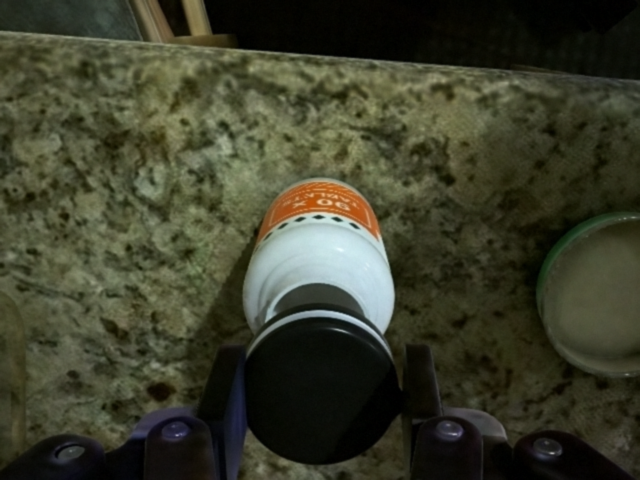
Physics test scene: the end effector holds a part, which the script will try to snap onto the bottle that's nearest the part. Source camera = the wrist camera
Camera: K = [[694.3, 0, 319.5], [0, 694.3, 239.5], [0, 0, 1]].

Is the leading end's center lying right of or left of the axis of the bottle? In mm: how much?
Right, 1 mm

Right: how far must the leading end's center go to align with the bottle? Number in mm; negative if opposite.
-1

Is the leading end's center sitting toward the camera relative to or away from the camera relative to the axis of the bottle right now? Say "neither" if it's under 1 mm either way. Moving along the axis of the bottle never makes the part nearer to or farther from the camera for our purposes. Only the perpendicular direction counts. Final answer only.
Away

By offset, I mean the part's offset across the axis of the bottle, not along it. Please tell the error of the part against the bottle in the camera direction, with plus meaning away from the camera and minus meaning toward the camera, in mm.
+2 mm

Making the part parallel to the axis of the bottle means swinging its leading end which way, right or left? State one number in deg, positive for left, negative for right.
-1
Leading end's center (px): [318, 372]
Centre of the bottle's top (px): [317, 328]
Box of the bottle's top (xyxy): [264, 278, 370, 376]
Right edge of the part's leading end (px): [393, 373]
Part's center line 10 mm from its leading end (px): [319, 390]
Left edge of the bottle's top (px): [264, 327]
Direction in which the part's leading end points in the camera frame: [-0.01, -0.28, 0.96]
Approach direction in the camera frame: [0.01, -0.29, 0.96]
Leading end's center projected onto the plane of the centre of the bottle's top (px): [319, 336]
